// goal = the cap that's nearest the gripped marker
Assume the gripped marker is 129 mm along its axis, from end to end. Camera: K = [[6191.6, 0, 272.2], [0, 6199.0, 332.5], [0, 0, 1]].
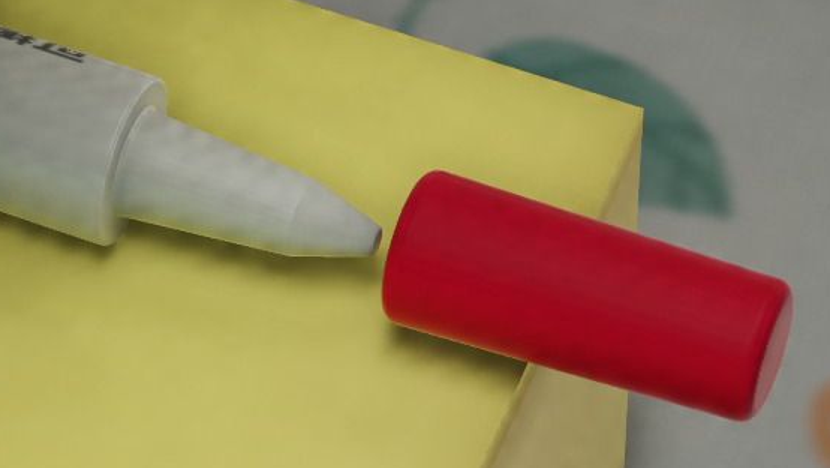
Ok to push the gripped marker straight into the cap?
Yes. It's lined up and straight, so slide it straight in.
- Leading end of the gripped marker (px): (377, 242)
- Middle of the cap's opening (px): (405, 243)
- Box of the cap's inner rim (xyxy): [381, 178, 429, 308]
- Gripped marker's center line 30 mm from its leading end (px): (96, 150)
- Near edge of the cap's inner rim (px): (391, 238)
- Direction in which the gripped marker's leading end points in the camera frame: [0.92, 0.31, -0.23]
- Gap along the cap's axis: 3 mm
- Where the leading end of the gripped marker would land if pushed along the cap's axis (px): (406, 251)
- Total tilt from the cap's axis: 1°
